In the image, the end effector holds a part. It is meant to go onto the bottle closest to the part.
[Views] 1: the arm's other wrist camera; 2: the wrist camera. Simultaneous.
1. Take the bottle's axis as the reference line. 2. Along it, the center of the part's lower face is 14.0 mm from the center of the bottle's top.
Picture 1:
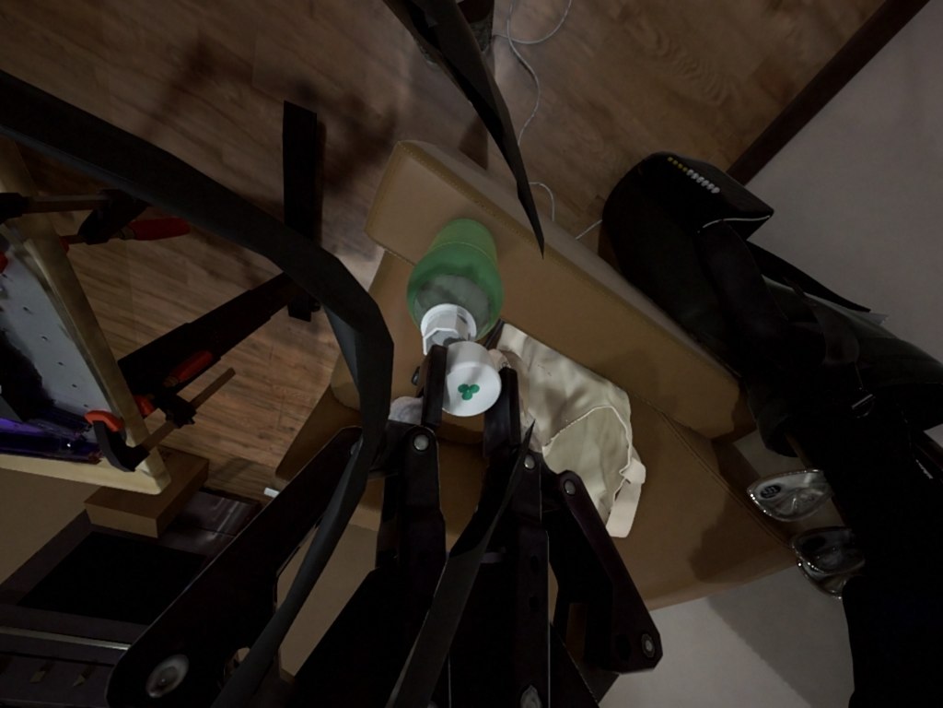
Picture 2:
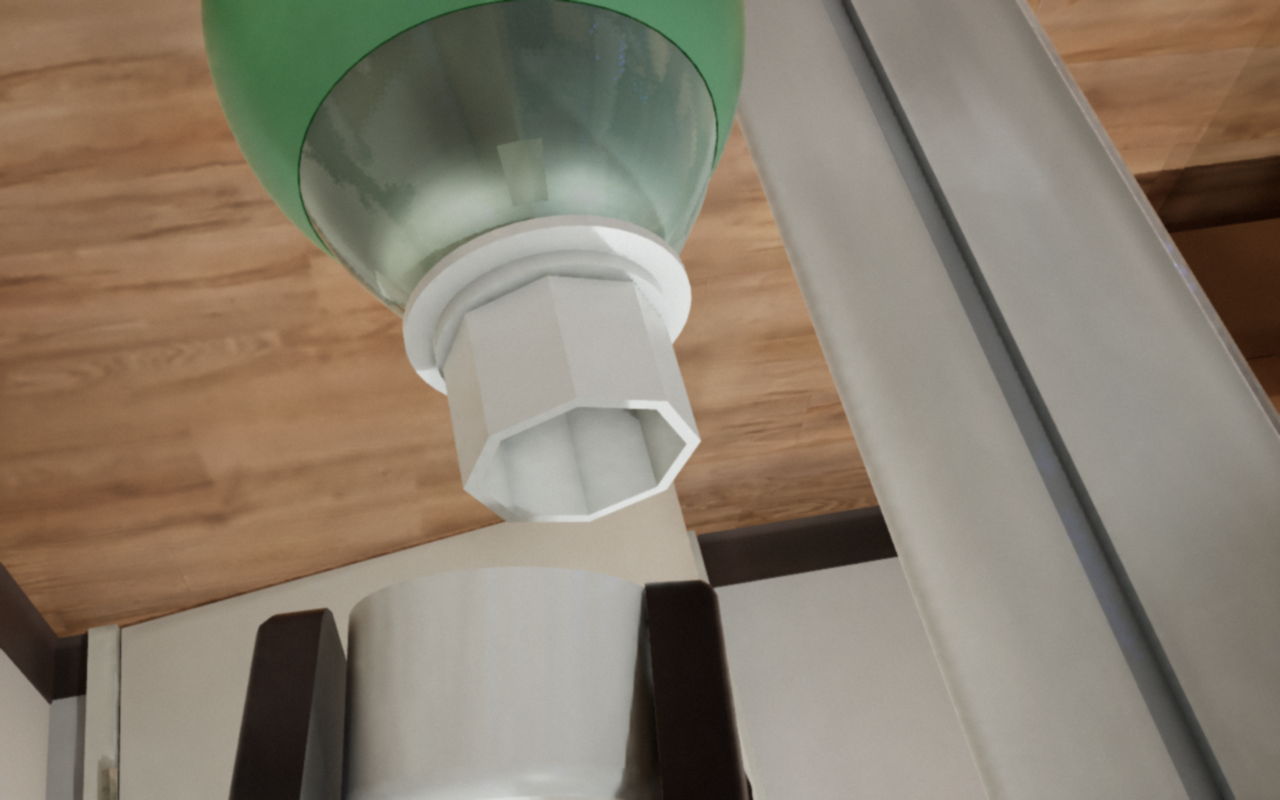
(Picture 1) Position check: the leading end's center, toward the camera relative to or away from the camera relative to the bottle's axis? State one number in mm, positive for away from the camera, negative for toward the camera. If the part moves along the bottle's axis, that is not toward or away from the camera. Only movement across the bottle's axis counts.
1.3
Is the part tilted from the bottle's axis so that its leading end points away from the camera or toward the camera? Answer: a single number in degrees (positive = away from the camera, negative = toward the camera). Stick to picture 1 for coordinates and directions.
4
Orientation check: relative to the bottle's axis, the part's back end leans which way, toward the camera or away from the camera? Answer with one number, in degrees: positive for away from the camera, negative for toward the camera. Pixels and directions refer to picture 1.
-4
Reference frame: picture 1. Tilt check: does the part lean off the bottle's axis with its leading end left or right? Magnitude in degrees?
Left, 10°
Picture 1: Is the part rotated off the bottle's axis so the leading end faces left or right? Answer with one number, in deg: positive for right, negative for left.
-10
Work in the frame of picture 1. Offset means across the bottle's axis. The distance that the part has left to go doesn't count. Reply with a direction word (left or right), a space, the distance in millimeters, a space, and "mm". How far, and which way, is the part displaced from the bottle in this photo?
right 10.5 mm
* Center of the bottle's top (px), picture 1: [444, 347]
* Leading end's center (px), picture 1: [463, 368]
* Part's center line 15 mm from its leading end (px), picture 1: [467, 387]
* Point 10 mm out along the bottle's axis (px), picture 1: [442, 358]
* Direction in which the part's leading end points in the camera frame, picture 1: [-0.16, -0.52, 0.84]
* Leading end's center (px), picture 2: [507, 618]
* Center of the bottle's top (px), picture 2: [584, 465]
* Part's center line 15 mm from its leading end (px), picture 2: [510, 777]
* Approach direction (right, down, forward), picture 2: [-0.21, -0.81, 0.54]
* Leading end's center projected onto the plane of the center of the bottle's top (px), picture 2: [486, 494]
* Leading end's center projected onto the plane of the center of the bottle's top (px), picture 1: [464, 351]
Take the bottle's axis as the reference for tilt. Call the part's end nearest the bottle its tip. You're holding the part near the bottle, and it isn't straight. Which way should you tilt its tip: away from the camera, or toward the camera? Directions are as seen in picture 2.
away
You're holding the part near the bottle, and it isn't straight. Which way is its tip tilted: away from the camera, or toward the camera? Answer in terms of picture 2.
toward
